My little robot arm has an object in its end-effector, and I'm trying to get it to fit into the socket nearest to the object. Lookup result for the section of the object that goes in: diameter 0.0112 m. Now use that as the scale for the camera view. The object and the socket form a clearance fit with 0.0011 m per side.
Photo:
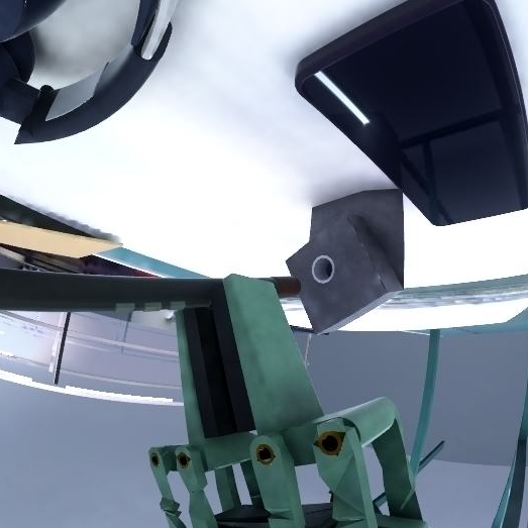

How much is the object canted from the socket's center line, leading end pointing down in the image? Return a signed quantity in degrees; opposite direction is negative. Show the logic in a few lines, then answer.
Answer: Leading end at (292, 286)
50 mm back along its center line: (226, 291)
If it were straight, that would be at (212, 286)
The difference has a component of 3.6 px down in the image
At about 2.47 px/mm, that's 3.6 / 2.47 = 1.5 mm
Its back end leans asin(1.5 / 50) = 2° that way, so its leading end points up in the image
Answer: -2
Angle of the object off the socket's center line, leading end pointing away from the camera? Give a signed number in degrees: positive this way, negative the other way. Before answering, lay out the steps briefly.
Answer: If it were straight, the object would be seen about 41° from end-on
It's seen about 31° from end-on
Its back end leans 41 - 31 = 10° towards the camera, so its leading end points away from the camera
Answer: 10
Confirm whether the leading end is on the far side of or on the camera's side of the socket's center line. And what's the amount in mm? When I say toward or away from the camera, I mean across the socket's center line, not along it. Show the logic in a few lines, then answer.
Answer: Leading end at (292, 286), socket at (322, 269)
Gap along the axis ≈ 27.0 mm
Pushed straight in, it lands at (323, 285)
Its miss has a component of 0.8 px towards the camera
Scale that way ≈ 1.39 px/mm
Offset = 0.8 / 1.39 = 0.6 mm
Answer: camera's side, 0.6 mm
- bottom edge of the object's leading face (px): (292, 297)
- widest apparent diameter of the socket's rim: 23 px
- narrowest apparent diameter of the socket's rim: 18 px
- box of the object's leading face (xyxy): [284, 275, 302, 297]
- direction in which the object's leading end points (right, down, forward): [0.65, 0.15, 0.74]
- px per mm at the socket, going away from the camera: 1.4
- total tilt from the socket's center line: 10°
